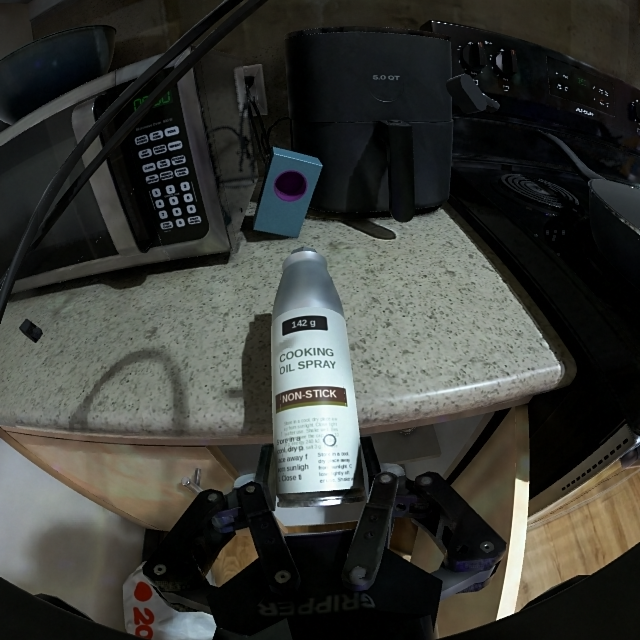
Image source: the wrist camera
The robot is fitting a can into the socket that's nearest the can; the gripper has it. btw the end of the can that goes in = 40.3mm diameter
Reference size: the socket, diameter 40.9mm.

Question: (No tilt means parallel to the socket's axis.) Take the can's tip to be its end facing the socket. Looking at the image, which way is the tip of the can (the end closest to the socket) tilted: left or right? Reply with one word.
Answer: right
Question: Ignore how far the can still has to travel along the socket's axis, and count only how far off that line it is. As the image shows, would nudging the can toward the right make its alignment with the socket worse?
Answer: No
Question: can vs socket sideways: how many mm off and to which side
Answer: 4 mm, left
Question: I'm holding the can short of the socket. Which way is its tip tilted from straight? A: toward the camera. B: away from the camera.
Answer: A
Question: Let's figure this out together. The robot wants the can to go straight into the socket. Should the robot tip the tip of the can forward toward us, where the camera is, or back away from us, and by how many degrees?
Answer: Back away from us, 15 degrees.
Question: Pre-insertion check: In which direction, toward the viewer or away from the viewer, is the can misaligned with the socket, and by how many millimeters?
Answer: Toward the viewer, 3 mm
